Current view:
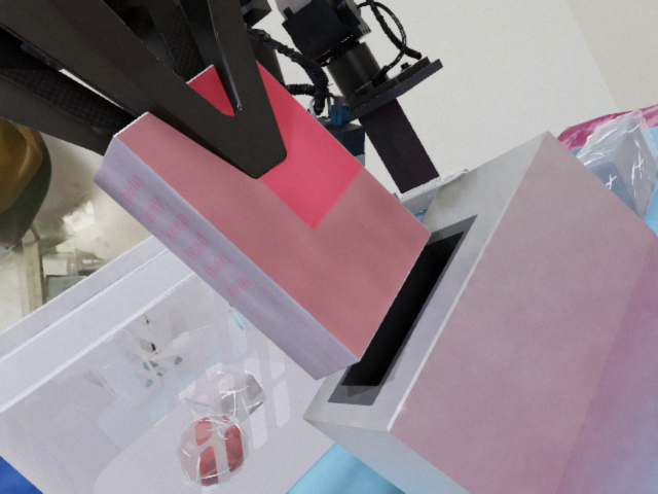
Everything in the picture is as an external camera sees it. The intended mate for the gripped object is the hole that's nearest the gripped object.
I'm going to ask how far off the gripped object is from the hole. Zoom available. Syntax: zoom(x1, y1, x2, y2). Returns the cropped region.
zoom(130, 114, 510, 494)
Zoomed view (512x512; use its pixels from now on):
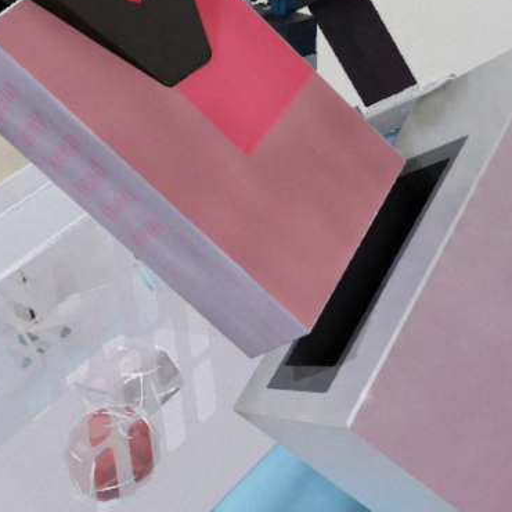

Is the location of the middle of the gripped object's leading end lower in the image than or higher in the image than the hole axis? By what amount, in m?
lower, 0.003 m

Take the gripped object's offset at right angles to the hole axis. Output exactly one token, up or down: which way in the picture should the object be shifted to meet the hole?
up

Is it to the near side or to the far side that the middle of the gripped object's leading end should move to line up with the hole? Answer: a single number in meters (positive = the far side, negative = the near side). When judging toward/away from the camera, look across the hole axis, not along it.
+0.007

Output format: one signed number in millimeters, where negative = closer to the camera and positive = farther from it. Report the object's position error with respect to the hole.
-7

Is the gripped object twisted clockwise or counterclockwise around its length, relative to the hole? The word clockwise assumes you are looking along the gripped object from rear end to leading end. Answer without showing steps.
counterclockwise

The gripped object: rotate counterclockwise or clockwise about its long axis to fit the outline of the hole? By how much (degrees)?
clockwise, 15.4°

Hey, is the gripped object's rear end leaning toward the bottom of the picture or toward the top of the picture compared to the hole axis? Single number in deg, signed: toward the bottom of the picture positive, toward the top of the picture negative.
-4.4

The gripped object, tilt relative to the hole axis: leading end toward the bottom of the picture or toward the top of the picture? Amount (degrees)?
down, 4.4°

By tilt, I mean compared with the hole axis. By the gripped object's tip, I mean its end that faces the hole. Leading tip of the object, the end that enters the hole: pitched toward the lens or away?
Toward the lens

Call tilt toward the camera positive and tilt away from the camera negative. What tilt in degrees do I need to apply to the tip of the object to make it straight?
-2.8°

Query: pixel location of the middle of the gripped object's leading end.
(333, 255)

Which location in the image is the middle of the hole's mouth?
(367, 261)

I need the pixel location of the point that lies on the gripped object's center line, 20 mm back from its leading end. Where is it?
(257, 184)

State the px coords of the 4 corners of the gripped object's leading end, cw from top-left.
(350, 196), (407, 160), (310, 334), (250, 360)

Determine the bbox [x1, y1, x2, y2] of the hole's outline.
[283, 156, 451, 366]

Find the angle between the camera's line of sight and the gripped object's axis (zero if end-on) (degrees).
74.3°

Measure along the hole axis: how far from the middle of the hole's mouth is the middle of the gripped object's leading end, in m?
0.009 m

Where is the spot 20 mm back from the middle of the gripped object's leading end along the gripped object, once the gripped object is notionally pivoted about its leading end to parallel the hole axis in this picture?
(253, 191)

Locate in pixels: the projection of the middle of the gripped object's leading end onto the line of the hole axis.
(334, 234)

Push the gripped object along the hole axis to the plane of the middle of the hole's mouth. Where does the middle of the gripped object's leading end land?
(367, 283)
